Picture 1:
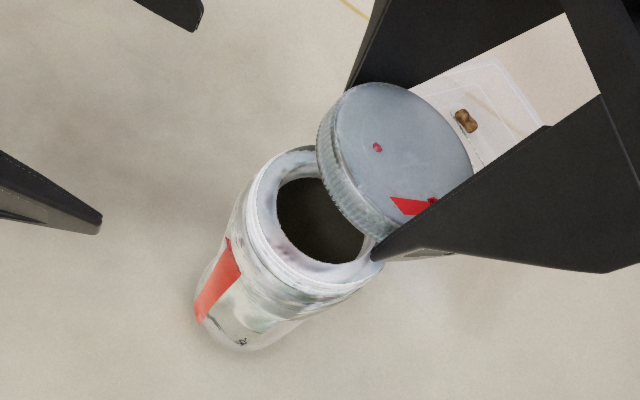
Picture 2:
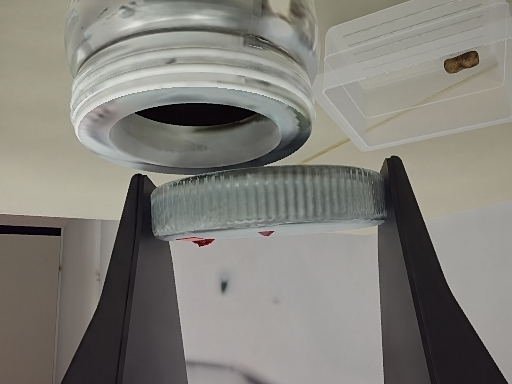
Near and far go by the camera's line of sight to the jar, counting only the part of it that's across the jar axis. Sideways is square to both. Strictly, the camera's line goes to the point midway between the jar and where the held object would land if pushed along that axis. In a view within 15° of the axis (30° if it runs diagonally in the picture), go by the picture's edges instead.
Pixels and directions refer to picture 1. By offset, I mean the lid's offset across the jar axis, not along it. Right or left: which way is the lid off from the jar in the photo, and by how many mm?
Right, 4.4 mm
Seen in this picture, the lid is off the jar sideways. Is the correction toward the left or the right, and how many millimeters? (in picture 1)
Toward the left, 4.4 mm
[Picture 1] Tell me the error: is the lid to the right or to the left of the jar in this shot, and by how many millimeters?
To the right, 4.4 millimeters
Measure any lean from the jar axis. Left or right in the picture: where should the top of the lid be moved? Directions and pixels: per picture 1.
Left
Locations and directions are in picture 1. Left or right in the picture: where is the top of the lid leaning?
Right
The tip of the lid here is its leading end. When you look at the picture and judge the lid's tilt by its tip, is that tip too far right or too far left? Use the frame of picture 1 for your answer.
The tip is too far left.
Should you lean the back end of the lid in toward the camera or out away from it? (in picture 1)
toward
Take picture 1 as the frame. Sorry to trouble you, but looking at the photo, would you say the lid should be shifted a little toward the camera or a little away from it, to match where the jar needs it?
toward
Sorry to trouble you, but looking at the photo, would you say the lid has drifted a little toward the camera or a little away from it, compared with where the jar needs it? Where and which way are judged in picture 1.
away
